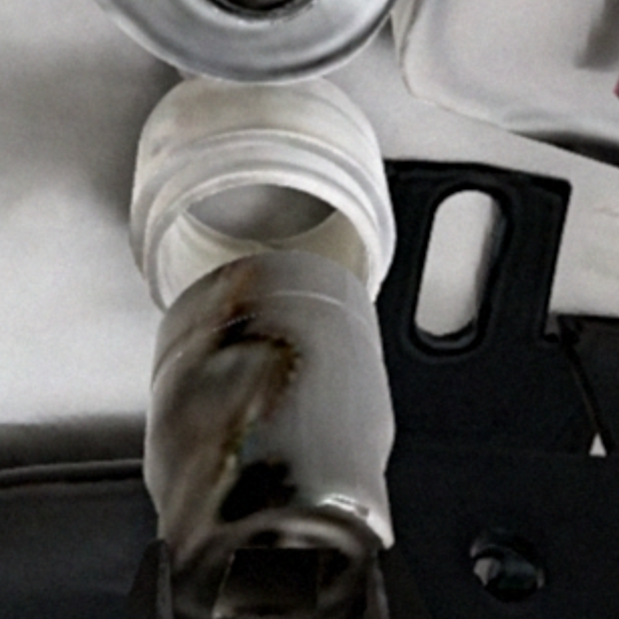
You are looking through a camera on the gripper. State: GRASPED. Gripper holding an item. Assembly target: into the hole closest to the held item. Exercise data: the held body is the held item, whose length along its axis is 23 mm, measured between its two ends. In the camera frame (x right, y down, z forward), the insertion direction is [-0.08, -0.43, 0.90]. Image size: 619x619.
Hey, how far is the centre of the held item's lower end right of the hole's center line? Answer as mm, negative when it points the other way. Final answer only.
-0.4

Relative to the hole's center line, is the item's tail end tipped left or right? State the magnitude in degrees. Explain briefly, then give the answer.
Leading end at (262, 334)
20 mm back along its center line: (271, 537)
If it were straight, that would be at (272, 523)
The difference has a component of 1.8 px left
At about 14.14 px/mm, that's 1.8 / 14.14 = 0.1 mm
Its tail end leans asin(0.1 / 20) = 0° that way
So: 0°

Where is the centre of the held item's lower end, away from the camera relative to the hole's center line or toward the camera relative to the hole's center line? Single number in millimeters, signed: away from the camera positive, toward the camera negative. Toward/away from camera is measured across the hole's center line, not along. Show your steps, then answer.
Leading end at (262, 334), hole at (263, 271)
Gap along the axis ≈ 14.9 mm
Pushed straight in, it lands at (256, 233)
Its miss has a component of 38.1 px toward the camera
Scale that way ≈ 8.2 px/mm
Offset = 38.1 / 8.2 = 4.6 mm
So: -4.6

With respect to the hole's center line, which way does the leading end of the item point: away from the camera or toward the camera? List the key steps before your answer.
Leading end at (262, 334)
20 mm back along its center line: (271, 537)
If it were straight, that would be at (272, 523)
The difference has a component of 14.2 px away from the camera
At about 10.03 px/mm, that's 14.2 / 10.03 = 1.4 mm
Its tail end leans asin(1.4 / 20) = 4° that way, so its leading end points toward the camera
So: Toward
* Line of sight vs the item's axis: 44°
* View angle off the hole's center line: 37°
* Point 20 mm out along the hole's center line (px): (272, 417)
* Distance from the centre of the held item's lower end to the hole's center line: 4.7 mm
